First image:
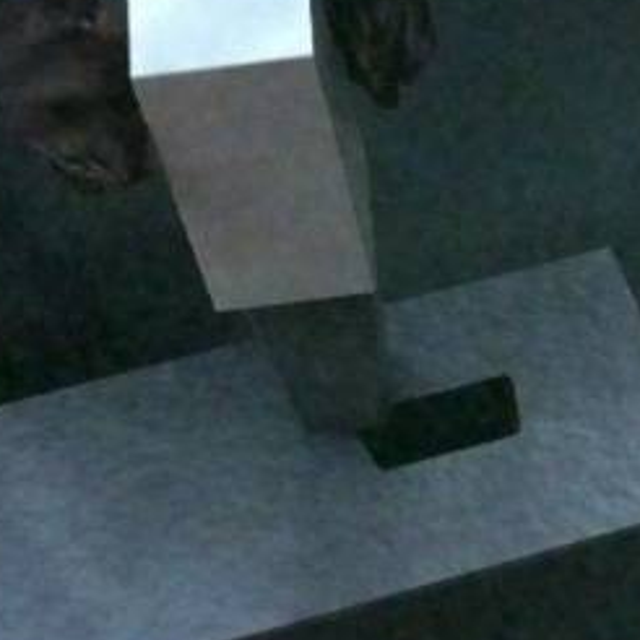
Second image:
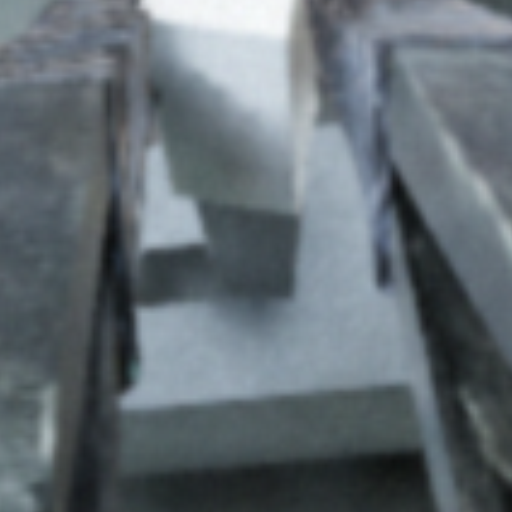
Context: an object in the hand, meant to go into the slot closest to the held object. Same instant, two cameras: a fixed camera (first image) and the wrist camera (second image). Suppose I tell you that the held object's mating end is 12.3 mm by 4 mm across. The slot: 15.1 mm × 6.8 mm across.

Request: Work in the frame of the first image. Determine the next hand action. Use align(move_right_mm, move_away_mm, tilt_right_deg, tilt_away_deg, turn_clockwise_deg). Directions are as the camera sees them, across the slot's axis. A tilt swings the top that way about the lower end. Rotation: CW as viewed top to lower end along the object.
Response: align(8.2, 0.0, 5, 10, -13)
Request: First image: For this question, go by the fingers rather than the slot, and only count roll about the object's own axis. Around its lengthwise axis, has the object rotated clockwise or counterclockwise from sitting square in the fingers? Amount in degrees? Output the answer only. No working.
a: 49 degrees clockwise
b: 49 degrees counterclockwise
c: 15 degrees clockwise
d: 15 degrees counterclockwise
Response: c
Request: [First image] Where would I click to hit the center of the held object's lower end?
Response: (347, 415)
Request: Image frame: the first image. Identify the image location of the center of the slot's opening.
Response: (440, 423)
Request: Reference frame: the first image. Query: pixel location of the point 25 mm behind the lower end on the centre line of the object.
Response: (306, 280)
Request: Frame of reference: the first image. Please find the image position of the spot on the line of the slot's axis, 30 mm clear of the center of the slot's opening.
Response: (431, 206)
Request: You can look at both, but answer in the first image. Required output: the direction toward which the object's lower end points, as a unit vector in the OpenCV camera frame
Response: [0.04, 0.50, 0.87]
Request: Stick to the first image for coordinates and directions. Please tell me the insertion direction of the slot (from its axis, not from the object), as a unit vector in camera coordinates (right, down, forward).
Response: [-0.04, 0.64, 0.77]
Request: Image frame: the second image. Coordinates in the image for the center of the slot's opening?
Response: (195, 272)
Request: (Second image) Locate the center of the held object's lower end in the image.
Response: (259, 278)
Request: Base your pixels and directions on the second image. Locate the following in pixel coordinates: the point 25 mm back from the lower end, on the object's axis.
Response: (248, 182)
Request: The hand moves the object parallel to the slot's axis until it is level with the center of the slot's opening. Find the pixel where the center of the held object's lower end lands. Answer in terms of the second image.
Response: (262, 282)
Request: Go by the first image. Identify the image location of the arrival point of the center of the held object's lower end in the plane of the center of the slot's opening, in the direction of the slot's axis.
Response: (348, 429)
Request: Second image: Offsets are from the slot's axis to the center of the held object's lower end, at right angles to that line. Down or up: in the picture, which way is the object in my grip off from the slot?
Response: down
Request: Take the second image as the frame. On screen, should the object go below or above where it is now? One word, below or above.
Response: above
